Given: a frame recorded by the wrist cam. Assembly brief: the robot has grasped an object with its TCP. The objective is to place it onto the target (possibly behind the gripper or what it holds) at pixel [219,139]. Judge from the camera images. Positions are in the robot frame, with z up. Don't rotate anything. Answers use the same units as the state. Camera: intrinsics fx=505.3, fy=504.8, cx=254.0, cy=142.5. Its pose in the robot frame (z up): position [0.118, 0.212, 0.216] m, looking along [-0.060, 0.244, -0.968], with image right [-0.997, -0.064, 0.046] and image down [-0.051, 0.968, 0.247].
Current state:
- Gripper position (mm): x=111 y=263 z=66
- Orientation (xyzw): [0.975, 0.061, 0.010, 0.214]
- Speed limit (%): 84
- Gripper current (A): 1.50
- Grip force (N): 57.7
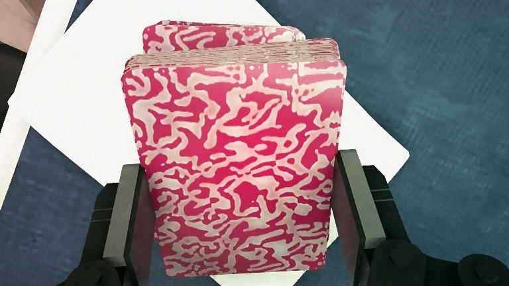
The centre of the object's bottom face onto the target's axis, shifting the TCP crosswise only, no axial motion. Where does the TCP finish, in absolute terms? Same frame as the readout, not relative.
x=120 y=264 z=66
